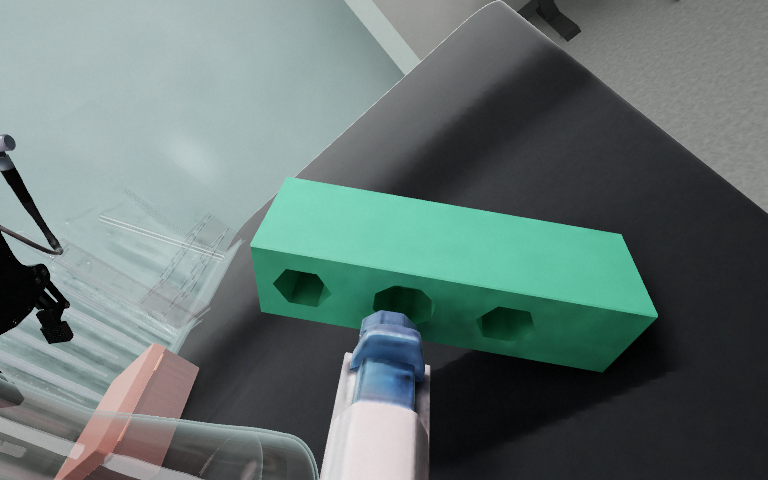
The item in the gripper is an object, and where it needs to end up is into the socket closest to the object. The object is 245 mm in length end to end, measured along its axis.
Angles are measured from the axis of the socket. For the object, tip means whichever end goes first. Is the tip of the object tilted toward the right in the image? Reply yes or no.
no
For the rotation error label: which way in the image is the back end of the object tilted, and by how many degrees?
Right, 1.8°
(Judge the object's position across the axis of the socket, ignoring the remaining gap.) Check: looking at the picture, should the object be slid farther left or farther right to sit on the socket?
Farther right
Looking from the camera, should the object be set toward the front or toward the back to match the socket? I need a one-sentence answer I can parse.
It should be set toward the front.
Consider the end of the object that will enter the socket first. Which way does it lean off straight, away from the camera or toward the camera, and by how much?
Away from the camera, 6.5°
